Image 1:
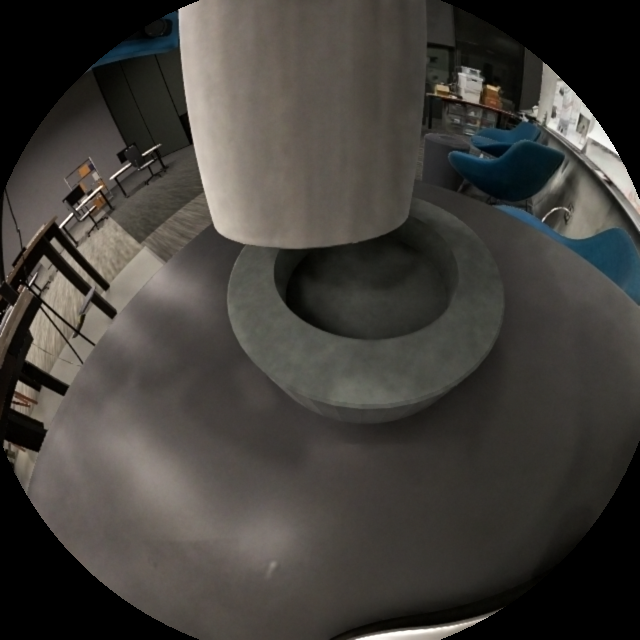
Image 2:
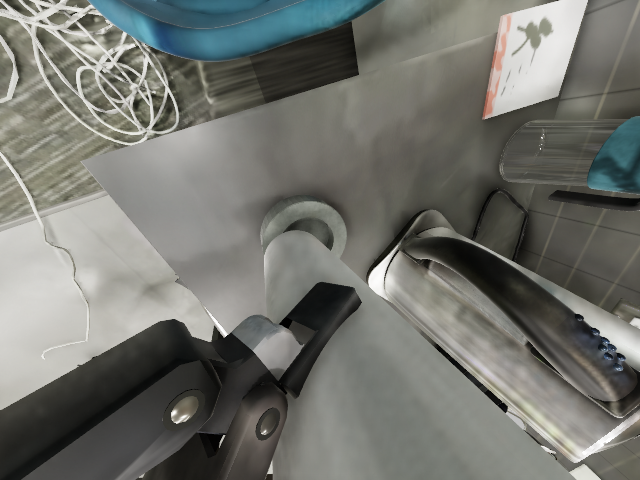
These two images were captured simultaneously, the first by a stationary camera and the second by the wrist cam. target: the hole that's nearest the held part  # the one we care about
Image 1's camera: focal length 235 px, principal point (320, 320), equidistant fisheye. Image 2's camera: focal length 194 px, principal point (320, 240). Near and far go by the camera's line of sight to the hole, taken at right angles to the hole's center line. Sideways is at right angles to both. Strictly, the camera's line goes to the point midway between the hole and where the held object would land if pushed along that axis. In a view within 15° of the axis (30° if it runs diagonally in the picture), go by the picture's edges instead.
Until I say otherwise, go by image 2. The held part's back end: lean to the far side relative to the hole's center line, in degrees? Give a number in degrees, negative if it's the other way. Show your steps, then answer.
Leading end at (295, 259)
50 mm back along its center line: (304, 279)
If it were straight, that would be at (308, 288)
The difference has a component of 8.3 px to the near side
At about 0.9 px/mm, that's 8.3 / 0.9 = 9.2 mm
Its back end leans asin(9.2 / 50) = 11° that way, so its leading end points to the far side
Final answer: -11
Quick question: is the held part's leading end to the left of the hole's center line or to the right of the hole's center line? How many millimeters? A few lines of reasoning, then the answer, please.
Leading end at (295, 259), hole at (307, 244)
Gap along the axis ≈ 17.6 mm
Pushed straight in, it lands at (291, 251)
Its miss has a component of 17.6 px left
Scale that way ≈ 0.86 px/mm
Offset = 17.6 / 0.86 = 20.5 mm
Final answer: left, 20.5 mm
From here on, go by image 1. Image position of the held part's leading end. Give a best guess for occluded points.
(309, 200)
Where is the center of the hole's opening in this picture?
(366, 255)
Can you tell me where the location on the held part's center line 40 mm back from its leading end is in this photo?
(303, 83)
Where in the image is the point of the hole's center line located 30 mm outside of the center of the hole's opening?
(363, 175)
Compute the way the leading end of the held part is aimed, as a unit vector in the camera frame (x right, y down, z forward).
[0.03, 0.65, 0.76]
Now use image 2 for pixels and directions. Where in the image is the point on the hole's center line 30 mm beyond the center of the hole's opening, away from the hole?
(315, 256)
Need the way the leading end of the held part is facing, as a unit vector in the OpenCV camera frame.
[-0.28, -0.25, 0.93]
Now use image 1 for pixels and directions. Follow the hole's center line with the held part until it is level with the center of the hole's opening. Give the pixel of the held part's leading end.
(318, 239)
